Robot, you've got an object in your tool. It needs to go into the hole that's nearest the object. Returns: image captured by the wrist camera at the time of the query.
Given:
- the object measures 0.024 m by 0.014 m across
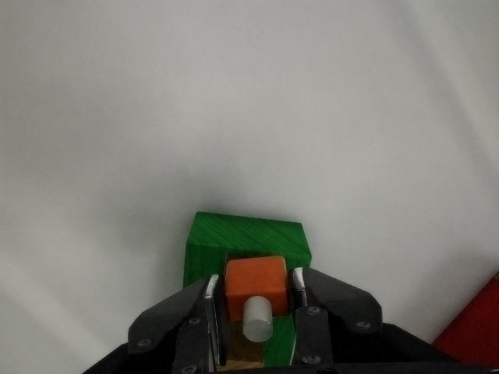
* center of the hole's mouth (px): (253, 272)
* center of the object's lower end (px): (257, 269)
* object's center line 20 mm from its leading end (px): (257, 299)
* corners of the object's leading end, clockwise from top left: (228, 258), (282, 253), (285, 279), (232, 284)
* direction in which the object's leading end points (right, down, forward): [0.01, -0.35, 0.94]
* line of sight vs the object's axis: 33 degrees
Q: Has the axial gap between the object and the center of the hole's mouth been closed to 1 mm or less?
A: no
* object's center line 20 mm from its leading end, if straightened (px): (258, 299)
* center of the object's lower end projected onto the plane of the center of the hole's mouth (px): (256, 258)
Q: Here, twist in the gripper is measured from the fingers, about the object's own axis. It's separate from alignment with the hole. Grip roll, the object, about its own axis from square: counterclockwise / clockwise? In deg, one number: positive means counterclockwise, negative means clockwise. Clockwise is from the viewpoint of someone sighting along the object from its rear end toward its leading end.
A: 0
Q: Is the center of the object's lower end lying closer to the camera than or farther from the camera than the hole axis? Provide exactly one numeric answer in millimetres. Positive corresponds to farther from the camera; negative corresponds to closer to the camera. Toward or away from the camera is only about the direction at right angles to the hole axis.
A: -7
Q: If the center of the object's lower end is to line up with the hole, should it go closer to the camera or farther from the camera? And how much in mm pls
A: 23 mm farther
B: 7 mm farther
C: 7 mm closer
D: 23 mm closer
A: B
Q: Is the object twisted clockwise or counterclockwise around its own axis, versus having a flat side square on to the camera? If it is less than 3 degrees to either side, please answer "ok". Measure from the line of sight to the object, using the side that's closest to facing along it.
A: counterclockwise
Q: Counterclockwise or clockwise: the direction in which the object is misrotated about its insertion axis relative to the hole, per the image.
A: counterclockwise
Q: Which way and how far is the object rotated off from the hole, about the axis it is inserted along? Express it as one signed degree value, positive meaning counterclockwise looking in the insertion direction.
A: +14°
